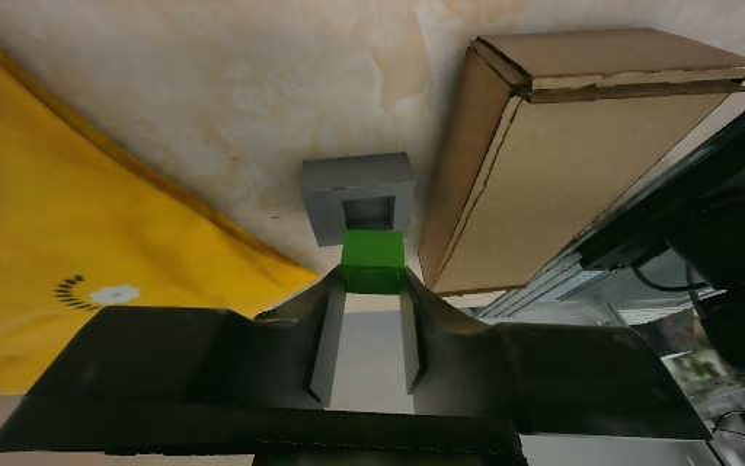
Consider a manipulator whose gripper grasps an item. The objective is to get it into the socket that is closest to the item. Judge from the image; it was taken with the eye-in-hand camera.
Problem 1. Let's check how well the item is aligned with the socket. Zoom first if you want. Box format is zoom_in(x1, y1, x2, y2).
zoom_in(290, 120, 450, 280)
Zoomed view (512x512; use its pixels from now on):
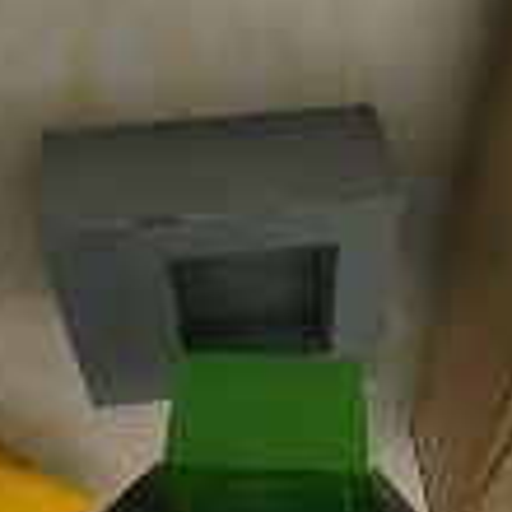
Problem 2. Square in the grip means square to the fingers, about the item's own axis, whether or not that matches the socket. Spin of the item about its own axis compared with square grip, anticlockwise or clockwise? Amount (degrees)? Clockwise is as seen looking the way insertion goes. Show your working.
Across its leading end, its midline runs from (183, 405) to (355, 412)
Square in the fingers, that would run from (183, 407) to (355, 410)
So it's rolled about 2° clockwise
Answer: Clockwise, 2 deg
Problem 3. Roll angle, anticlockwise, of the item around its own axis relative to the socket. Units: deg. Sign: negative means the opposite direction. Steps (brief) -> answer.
Across its leading end, its midline runs from (183, 405) to (355, 412)
Matched to the socket, that would run from (183, 407) to (355, 410)
So it's rolled about 2° clockwise
Answer: -2
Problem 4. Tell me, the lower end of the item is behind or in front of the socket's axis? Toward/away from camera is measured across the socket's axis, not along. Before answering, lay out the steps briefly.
Leading end at (269, 408), socket at (253, 311)
Gap along the axis ≈ 26.6 mm
Pushed straight in, it lands at (253, 302)
Its miss has a component of 8.6 px toward the viewer
Scale that way ≈ 3.26 px/mm
Offset = 8.6 / 3.26 = 2.6 mm
Answer: In front
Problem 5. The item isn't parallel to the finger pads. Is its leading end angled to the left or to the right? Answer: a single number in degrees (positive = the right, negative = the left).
0
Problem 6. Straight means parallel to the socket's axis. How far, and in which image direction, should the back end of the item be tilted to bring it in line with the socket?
8° to the right
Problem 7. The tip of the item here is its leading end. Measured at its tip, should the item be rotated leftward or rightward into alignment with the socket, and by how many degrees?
Leftward, 8°
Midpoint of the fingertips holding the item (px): (266, 459)
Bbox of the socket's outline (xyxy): [161, 243, 338, 369]
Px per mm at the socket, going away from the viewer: 3.2
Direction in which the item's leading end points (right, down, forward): [0.04, -0.78, 0.62]
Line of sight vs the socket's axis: 48 deg
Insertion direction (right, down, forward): [-0.11, -0.78, 0.61]
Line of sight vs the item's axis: 55 deg
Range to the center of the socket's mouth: 16.4 cm
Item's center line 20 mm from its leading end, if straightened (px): (282, 506)
